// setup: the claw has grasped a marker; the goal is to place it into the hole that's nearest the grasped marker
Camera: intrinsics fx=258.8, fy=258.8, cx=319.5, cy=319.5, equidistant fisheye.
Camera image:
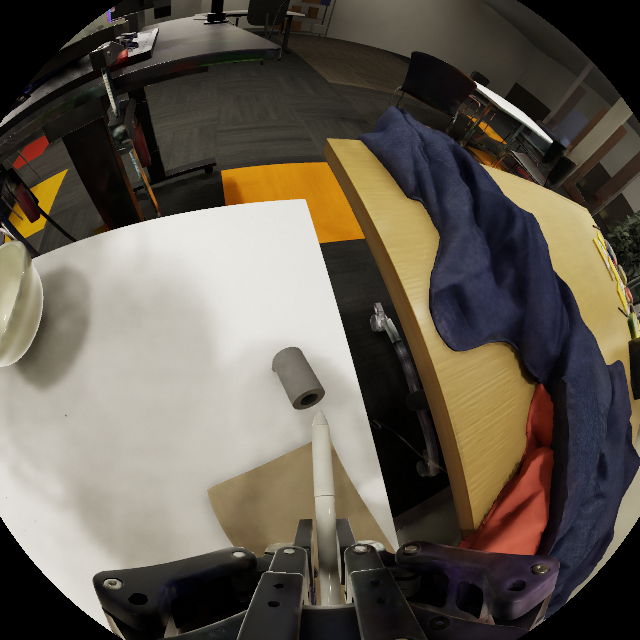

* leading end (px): [319, 410]
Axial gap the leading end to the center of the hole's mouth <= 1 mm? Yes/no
no
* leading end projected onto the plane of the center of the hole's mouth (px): [312, 398]
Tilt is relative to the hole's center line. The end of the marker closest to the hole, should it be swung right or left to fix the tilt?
It should be swung left.
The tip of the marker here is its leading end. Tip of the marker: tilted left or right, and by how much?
Right by 23.1°
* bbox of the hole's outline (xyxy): [300, 393, 317, 405]
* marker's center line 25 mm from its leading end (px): [321, 450]
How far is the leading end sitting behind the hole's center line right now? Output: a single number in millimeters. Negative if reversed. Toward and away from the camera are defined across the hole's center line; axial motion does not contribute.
1
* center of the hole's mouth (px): [309, 399]
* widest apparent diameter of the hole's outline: 19 px
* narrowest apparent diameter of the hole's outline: 9 px
